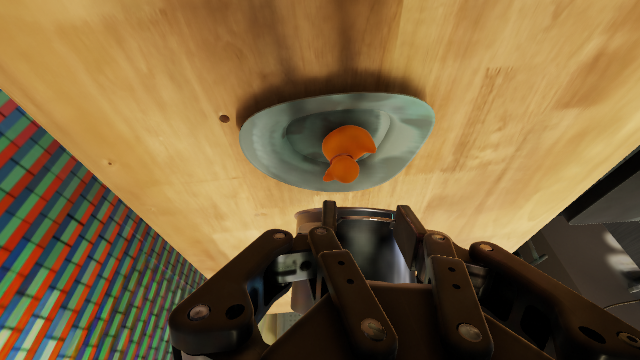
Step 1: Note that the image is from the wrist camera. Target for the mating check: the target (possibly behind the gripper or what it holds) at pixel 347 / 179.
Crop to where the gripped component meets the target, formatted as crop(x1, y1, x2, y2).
crop(260, 130, 450, 320)
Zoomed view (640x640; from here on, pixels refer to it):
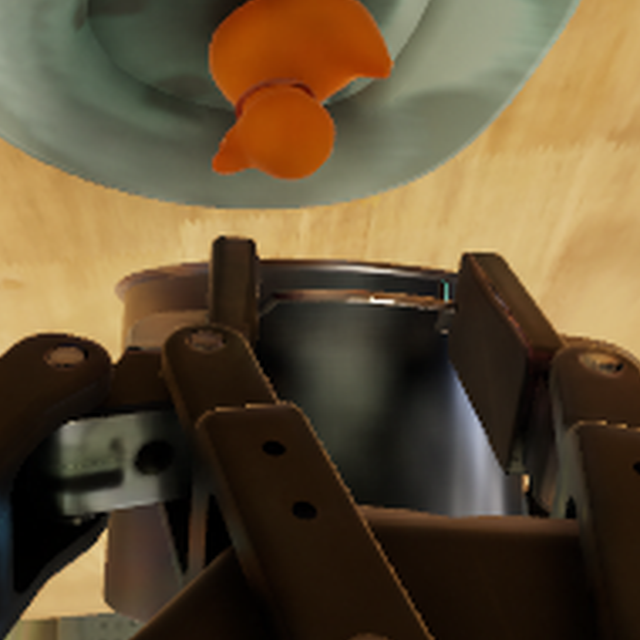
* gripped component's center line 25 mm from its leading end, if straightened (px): (333, 395)
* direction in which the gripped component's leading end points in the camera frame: [0.05, -0.95, 0.30]
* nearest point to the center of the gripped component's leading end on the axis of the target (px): (314, 278)
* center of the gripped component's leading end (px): (316, 298)
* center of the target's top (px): (294, 166)
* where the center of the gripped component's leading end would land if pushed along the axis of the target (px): (297, 187)
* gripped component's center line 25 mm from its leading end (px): (314, 406)

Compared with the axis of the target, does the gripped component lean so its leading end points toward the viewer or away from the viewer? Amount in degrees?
toward, 20°

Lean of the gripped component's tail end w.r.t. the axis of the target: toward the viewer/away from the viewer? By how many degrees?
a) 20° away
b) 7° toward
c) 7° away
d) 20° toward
a
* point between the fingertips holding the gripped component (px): (350, 289)

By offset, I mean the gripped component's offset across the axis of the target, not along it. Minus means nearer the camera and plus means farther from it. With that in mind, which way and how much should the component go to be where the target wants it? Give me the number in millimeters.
-9 mm

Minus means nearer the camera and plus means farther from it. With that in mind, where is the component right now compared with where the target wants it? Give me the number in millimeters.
+9 mm

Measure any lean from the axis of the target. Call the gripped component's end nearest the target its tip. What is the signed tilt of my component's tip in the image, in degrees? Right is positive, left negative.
11°

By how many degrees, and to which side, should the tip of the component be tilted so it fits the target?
11° to the left
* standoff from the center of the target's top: 33 mm
